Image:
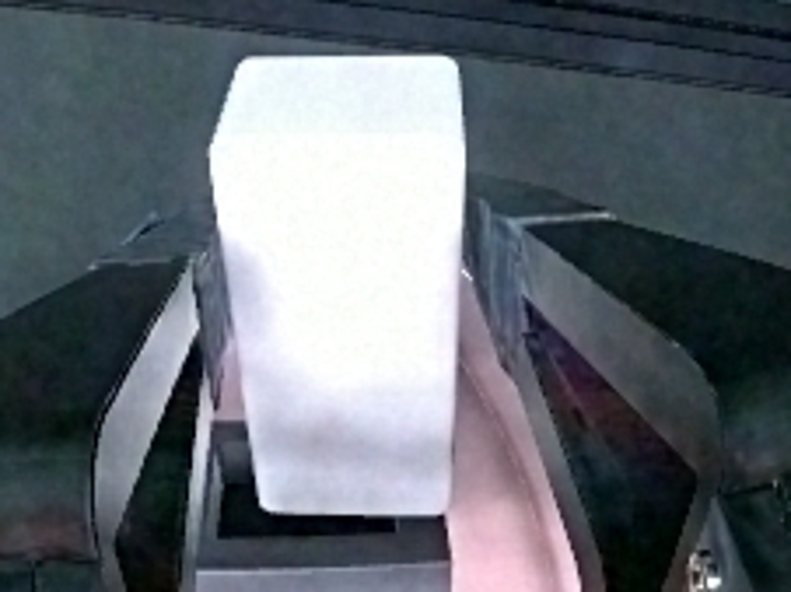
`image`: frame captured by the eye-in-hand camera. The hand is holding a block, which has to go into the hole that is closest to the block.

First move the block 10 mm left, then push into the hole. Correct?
No. Tilt the block's rear end 7 deg away from the camera, pivoting on its leading end. Twist it 5 deg counterclockwise, as seen from its rear end. Then make that move, and slide it straight in.

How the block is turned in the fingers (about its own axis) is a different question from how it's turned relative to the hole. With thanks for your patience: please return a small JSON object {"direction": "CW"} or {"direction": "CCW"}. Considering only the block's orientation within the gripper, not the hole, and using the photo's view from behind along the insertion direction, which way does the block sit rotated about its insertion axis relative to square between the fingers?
{"direction": "CW"}

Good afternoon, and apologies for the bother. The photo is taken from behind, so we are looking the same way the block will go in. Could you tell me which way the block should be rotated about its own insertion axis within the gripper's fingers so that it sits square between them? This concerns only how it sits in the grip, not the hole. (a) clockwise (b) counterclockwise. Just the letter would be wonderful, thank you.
b

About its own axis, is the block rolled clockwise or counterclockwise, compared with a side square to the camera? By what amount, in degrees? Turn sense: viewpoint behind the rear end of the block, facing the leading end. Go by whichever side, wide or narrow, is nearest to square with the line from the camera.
5 deg clockwise
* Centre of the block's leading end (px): (358, 464)
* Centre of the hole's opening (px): (302, 486)
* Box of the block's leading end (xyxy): [261, 412, 449, 519]
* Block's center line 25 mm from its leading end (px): (353, 361)
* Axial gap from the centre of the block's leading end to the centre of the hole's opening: 5 mm
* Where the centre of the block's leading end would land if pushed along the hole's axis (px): (358, 482)
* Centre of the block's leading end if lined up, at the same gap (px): (301, 467)
